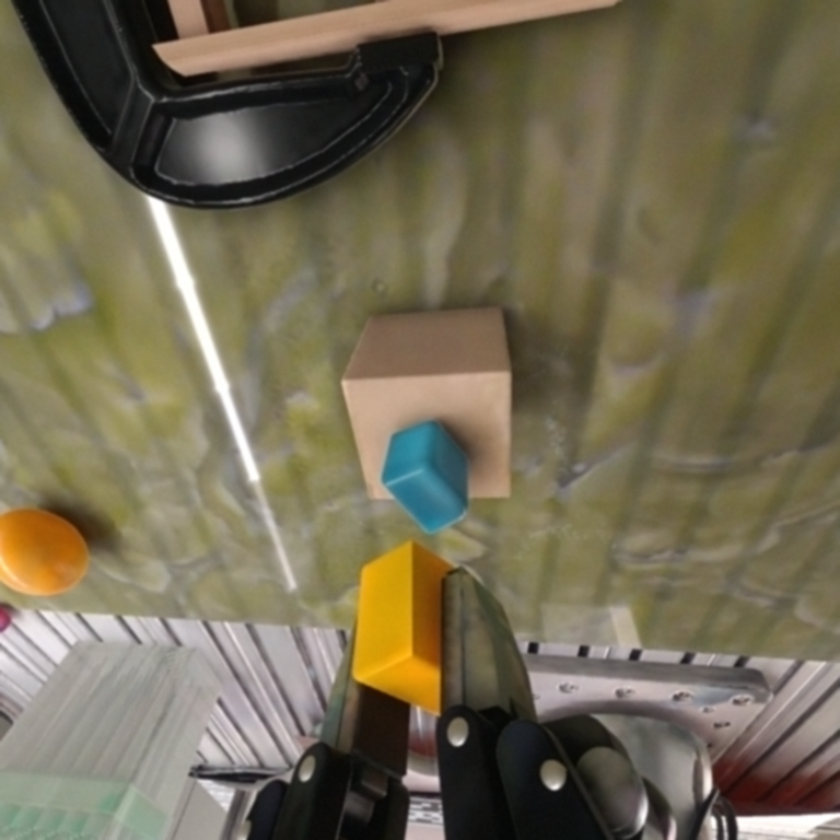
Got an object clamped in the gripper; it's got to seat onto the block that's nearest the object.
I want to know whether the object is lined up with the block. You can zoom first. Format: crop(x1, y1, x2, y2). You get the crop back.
crop(290, 400, 600, 710)
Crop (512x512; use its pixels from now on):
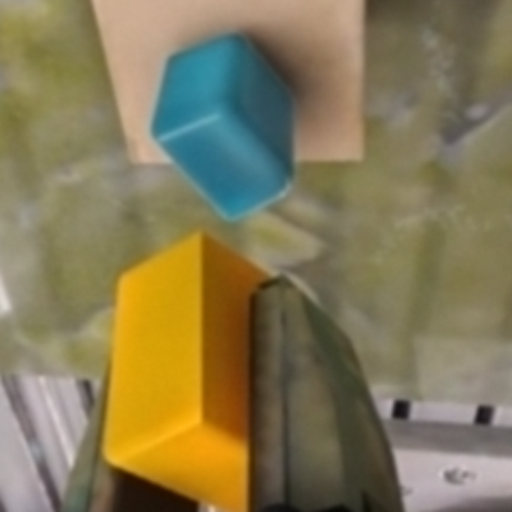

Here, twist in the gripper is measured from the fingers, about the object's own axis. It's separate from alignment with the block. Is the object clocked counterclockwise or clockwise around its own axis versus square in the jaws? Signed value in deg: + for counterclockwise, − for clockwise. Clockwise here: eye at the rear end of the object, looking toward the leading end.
6

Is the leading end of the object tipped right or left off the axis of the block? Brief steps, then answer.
Leading end at [223, 288]
30 mm back along its center line: [228, 471]
If it were straight, that would be at [206, 466]
The difference has a component of 22.8 px right
At about 6.87 px/mm, that's 22.8 / 6.87 = 3.3 mm
Its rear end leans asin(3.3 / 30) = 6° that way, so its leading end points left
Final answer: left

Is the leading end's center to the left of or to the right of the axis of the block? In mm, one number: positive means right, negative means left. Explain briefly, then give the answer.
Leading end at [223, 288], block at [227, 170]
Gap along the axis ≈ 27.6 mm
Pushed straight on, it lands at [233, 174]
Its miss has a component of 6.8 px right
Scale that way ≈ 4.83 px/mm
Offset = 6.8 / 4.83 = 1.4 mm
Final answer: 1.4

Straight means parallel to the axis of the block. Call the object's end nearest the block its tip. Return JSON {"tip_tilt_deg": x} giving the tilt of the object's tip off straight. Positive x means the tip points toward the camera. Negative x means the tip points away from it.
{"tip_tilt_deg": 2}

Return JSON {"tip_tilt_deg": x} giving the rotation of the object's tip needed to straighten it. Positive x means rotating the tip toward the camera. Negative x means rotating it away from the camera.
{"tip_tilt_deg": -2}
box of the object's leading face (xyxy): [117, 222, 323, 343]
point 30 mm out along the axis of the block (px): [214, 296]
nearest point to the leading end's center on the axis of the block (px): [215, 284]
